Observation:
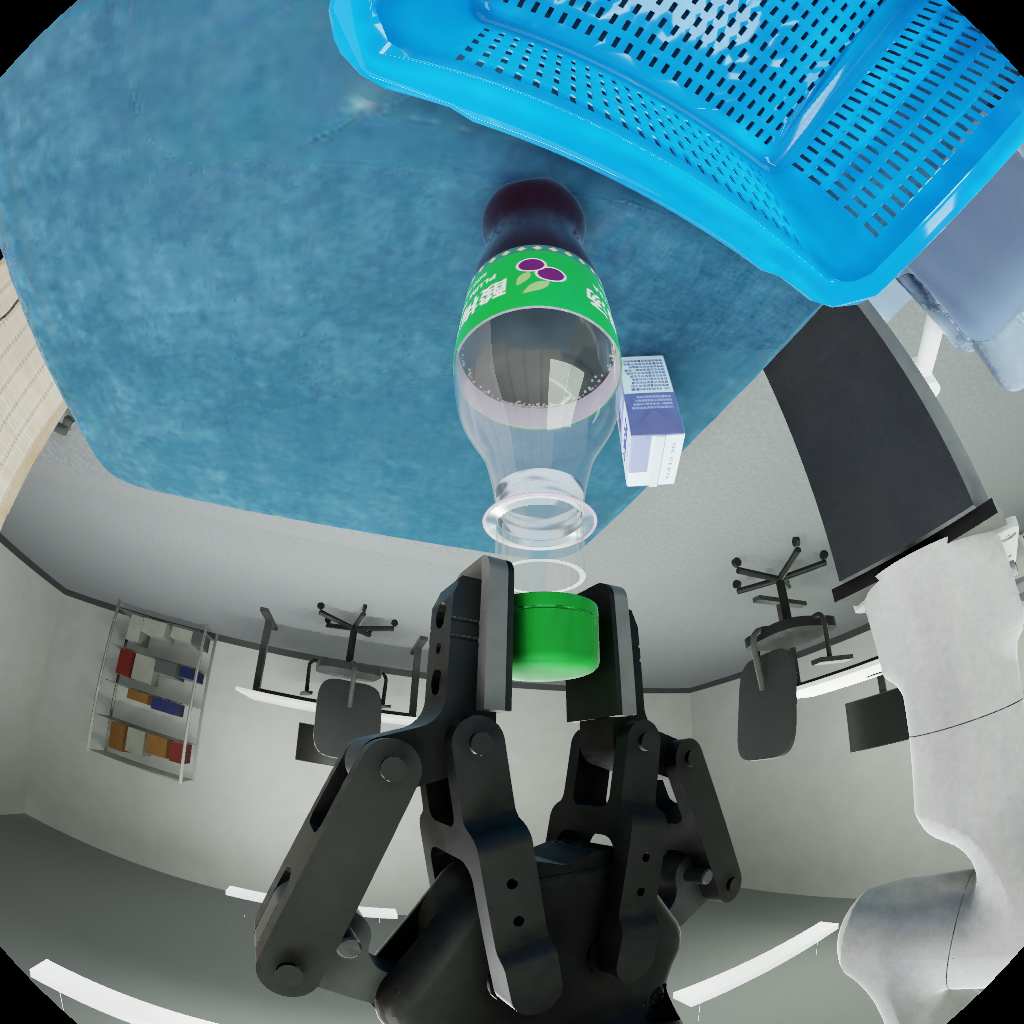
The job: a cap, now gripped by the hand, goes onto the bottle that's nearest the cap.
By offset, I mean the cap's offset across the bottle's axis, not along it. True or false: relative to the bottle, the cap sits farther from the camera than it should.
True

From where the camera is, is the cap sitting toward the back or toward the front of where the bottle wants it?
back

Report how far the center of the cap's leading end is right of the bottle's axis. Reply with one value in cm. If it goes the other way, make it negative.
0.0

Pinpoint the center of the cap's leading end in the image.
[541, 611]

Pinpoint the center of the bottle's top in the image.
[539, 578]

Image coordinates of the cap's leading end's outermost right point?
[597, 609]

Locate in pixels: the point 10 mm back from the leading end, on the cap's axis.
[541, 646]

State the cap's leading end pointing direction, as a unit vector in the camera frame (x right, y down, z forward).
[0.01, -0.86, 0.51]

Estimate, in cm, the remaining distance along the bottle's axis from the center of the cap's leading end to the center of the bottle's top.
0.9 cm

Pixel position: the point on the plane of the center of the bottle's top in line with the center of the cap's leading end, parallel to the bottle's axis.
[541, 582]

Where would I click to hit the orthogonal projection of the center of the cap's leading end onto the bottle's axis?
[539, 607]
